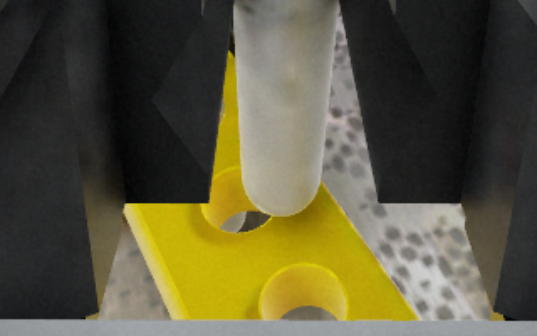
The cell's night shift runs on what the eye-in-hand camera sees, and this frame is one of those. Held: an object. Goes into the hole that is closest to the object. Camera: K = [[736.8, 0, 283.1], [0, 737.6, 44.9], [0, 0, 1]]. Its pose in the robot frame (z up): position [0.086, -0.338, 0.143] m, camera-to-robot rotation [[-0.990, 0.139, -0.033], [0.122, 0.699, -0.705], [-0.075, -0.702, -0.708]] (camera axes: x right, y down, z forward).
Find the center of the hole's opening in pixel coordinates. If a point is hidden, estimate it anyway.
(240, 198)

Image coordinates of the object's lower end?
(280, 192)

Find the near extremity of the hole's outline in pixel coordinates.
(245, 231)

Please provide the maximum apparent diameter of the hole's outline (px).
75

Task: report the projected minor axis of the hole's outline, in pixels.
63

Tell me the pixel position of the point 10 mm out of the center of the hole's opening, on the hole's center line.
(234, 170)

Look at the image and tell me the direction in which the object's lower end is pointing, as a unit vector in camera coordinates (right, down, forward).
[-0.02, 0.71, 0.71]

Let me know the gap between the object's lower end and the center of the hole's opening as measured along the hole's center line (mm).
4.2

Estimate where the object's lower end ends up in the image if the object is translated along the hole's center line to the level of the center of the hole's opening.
(282, 203)

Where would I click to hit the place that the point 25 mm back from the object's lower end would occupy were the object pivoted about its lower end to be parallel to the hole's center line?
(270, 115)

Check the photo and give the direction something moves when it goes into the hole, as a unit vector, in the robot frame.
[0.00, 0.00, -1.00]

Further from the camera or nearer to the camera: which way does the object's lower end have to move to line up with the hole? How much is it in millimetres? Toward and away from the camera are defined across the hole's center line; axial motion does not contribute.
3.2 mm further

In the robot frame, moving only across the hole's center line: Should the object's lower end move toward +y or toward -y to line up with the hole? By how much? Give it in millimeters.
2.8 mm -y

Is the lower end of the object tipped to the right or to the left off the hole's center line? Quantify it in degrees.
5° left

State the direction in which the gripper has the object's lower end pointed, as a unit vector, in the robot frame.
[0.09, -0.01, -1.00]

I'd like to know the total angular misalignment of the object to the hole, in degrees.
5
